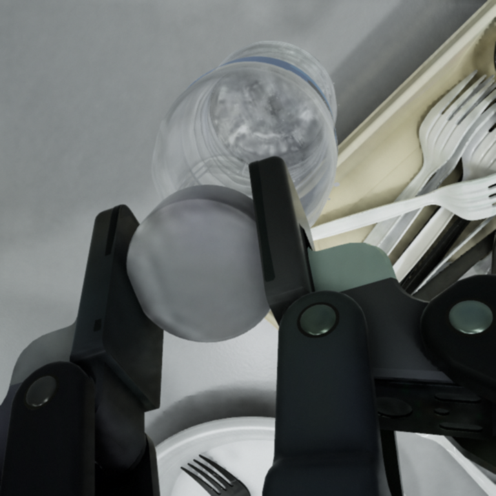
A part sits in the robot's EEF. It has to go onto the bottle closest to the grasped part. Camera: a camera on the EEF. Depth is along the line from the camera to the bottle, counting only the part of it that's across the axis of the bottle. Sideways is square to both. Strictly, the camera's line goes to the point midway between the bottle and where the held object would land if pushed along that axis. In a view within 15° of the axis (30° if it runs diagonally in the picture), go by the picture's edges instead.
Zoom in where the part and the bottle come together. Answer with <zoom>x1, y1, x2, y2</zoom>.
<zoom>70, 110, 340, 380</zoom>
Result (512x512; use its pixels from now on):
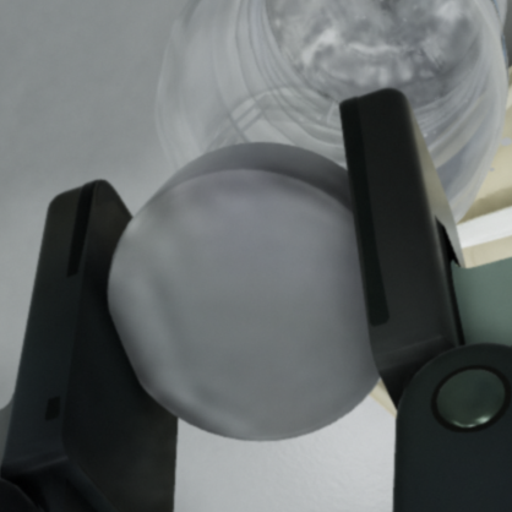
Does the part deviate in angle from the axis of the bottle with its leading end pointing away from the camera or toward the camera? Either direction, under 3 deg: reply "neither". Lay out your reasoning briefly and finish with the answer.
If it were straight, the part would be seen about 25° from end-on
It's seen about 21° from end-on
Its rear end leans 25 - 21 = 4° toward the camera, so its leading end points away from the camera
Answer: Away
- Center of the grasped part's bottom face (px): [268, 272]
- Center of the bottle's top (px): [287, 195]
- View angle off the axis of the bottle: 21 deg
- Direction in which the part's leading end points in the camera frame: [0.08, -0.32, 0.94]
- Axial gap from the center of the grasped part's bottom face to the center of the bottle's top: 24.9 mm
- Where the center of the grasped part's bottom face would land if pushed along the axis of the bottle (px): [300, 198]
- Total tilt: 4 deg
